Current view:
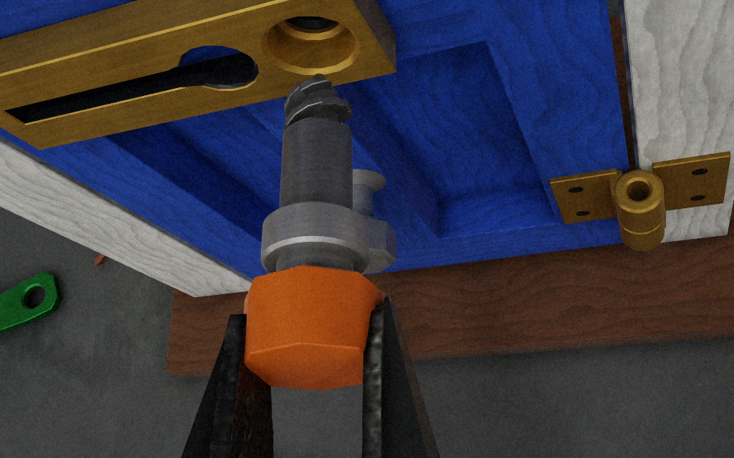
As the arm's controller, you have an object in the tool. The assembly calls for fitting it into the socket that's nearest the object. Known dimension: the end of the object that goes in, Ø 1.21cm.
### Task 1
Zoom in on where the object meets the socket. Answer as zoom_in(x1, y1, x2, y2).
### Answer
zoom_in(70, 0, 520, 450)
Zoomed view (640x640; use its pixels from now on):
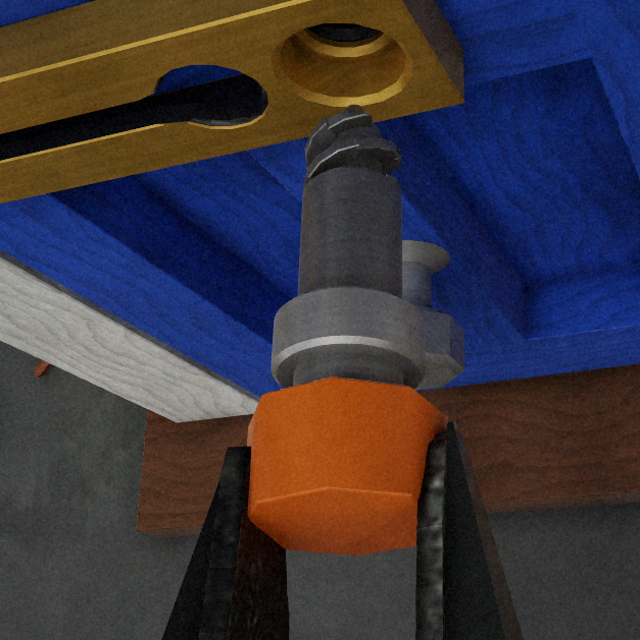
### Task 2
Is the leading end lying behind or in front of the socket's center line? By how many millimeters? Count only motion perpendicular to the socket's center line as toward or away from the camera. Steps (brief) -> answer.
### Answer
Leading end at [354, 108], socket at [342, 65]
Gap along the axis ≈ 13.2 mm
Pushed straight in, it lands at [356, 23]
Its miss has a component of 42.6 px toward the viewer
Scale that way ≈ 4.49 px/mm
Offset = 42.6 / 4.49 = 9.5 mm
Answer: 9.5 mm in front
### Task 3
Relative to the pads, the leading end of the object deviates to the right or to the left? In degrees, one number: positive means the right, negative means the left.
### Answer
1
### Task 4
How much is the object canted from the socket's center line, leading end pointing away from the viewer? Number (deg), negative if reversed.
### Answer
7
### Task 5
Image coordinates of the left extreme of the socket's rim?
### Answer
[277, 62]
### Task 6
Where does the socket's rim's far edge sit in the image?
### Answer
[341, 101]
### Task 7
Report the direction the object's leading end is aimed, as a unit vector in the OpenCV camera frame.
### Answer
[-0.01, -0.87, 0.48]
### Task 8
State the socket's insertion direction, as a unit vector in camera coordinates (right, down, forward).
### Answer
[0.00, -0.93, 0.37]
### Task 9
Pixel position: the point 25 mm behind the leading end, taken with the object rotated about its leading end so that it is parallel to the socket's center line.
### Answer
[350, 287]
